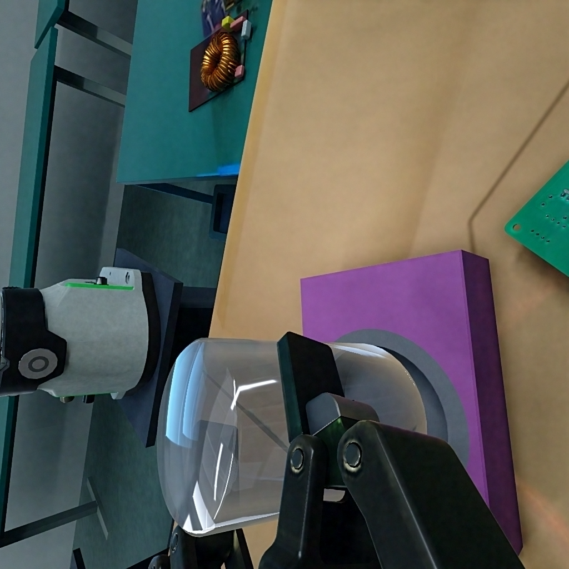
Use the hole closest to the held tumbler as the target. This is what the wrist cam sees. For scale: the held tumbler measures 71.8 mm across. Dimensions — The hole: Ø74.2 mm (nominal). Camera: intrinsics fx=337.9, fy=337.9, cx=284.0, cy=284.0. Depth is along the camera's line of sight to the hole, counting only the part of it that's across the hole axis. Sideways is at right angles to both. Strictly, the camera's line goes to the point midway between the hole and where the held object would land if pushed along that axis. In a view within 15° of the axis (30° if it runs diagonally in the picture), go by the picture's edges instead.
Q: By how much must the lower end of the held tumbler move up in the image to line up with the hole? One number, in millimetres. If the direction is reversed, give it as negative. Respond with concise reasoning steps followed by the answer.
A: Leading end at [360, 415], hole at [375, 416]
Gap along the axis ≈ 11.7 mm
Pushed straight in, it lands at [372, 410]
Its miss has a component of 6.3 px up in the image
Scale that way ≈ 2.06 px/mm
Offset = 6.3 / 2.06 = 3.1 mm
Answer: -3.1
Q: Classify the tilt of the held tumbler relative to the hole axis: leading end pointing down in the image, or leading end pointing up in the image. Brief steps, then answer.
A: Leading end at [360, 415]
50 mm back along its center line: [285, 420]
If it were straight, that would be at [291, 440]
The difference has a component of 20.7 px up in the image
At about 2.61 px/mm, that's 20.7 / 2.61 = 7.9 mm
Its back end leans asin(7.9 / 50) = 9° that way, so its leading end points down in the image
Answer: Down
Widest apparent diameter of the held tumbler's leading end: 155 px
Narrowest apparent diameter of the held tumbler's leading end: 114 px
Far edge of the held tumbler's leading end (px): [314, 433]
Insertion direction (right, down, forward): [0.72, 0.06, 0.69]
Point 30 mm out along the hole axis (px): [340, 429]
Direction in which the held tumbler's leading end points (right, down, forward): [0.77, 0.19, 0.61]
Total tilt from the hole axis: 9°
